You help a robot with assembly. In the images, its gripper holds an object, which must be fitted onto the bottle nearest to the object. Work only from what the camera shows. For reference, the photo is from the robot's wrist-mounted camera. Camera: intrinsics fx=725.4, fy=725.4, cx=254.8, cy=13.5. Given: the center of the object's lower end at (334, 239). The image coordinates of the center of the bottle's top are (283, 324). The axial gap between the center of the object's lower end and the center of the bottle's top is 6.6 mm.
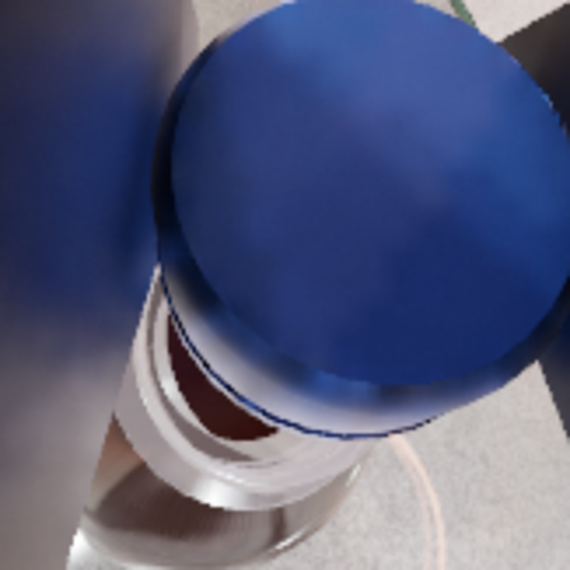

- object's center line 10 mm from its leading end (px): (352, 203)
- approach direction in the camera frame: [-0.17, 0.44, 0.88]
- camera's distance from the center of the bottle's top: 7.3 cm
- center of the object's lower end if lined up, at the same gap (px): (299, 319)
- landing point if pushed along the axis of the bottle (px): (316, 251)

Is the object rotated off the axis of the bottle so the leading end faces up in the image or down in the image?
down

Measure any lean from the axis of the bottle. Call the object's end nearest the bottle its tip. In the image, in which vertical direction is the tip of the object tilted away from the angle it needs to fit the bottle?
Down

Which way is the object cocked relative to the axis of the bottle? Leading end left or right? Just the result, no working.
right

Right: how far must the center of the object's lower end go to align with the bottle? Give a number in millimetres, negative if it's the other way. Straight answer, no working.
-3.3

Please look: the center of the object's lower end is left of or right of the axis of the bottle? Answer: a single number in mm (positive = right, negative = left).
3.3

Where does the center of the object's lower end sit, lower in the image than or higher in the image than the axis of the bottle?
higher
